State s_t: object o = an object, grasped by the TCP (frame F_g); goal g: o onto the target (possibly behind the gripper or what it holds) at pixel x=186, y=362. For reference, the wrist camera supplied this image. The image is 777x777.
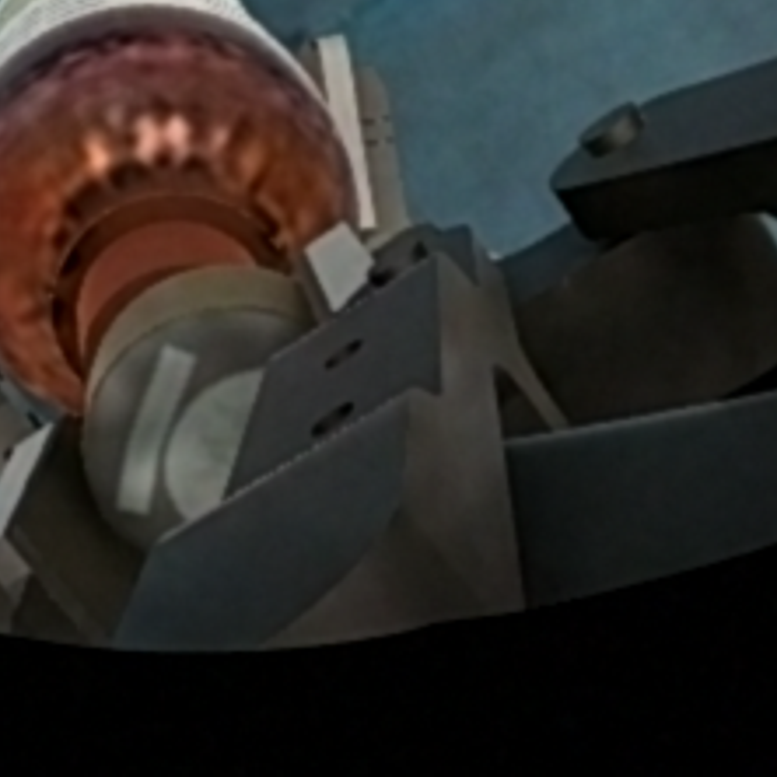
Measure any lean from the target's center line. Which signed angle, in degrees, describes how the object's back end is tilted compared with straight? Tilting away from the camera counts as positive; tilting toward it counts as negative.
-10°

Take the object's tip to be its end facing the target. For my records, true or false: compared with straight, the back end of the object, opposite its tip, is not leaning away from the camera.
True

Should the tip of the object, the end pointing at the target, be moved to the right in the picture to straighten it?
No

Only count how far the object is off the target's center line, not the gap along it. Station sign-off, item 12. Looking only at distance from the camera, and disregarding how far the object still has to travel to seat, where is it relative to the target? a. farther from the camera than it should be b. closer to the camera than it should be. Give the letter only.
b

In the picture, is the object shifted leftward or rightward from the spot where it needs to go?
It's shifted rightward.

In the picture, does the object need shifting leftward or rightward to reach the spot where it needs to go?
It needs shifting leftward.

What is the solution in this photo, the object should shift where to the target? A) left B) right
A
